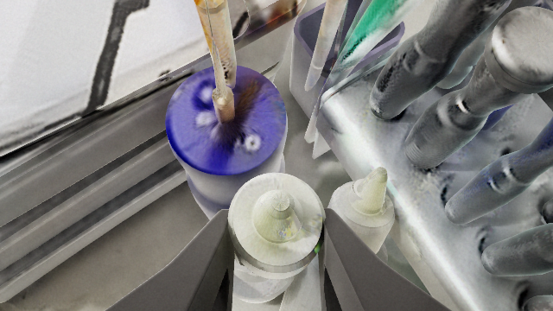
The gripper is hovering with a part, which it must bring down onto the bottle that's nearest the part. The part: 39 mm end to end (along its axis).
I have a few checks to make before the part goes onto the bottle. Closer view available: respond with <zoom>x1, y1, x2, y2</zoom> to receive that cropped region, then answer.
<zoom>230, 151, 390, 311</zoom>
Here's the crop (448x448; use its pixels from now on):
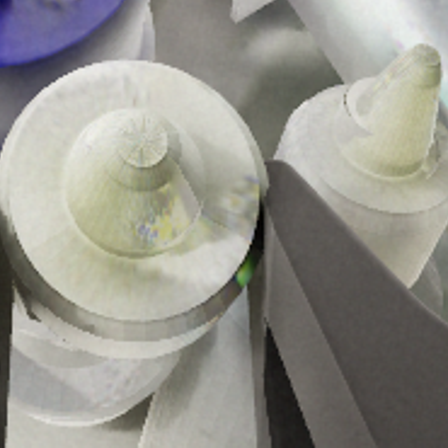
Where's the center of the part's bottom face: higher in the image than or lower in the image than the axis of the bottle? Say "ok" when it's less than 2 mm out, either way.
ok
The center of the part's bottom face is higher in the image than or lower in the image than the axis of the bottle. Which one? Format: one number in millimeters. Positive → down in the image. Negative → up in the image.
1
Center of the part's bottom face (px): (124, 237)
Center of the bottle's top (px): (64, 266)
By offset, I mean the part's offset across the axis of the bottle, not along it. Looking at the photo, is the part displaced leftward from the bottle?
No
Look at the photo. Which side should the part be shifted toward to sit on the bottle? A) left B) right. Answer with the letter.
A
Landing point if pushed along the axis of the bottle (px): (125, 271)
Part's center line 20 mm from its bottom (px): (127, 193)
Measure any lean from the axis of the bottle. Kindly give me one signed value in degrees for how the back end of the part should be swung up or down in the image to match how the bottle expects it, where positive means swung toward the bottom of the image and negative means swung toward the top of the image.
+3°
